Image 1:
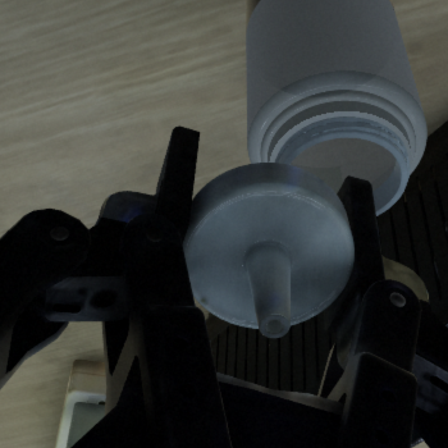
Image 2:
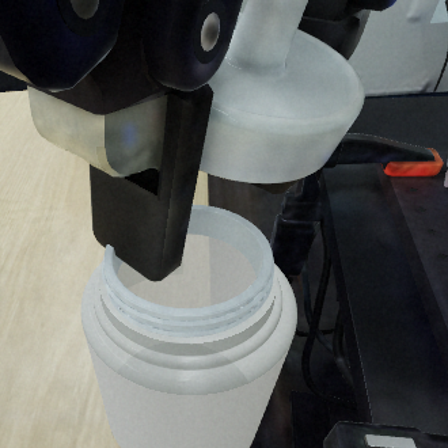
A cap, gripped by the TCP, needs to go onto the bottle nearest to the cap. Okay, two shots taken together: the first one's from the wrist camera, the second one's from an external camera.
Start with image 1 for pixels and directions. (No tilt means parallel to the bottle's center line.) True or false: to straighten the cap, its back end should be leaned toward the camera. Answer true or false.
false

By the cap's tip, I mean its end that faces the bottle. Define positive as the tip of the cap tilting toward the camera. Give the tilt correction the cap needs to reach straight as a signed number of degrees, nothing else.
16

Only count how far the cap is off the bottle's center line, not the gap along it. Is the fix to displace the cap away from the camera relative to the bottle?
Yes

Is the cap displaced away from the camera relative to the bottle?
No

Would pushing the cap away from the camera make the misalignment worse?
No

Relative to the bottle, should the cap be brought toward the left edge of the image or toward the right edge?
It should be brought toward the right edge.

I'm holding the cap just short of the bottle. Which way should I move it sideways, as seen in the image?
Right.

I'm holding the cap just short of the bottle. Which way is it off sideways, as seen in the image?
Left.

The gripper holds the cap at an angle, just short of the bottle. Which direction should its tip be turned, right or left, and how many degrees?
Right, 3 degrees

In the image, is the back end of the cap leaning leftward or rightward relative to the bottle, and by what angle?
Rightward, 3°
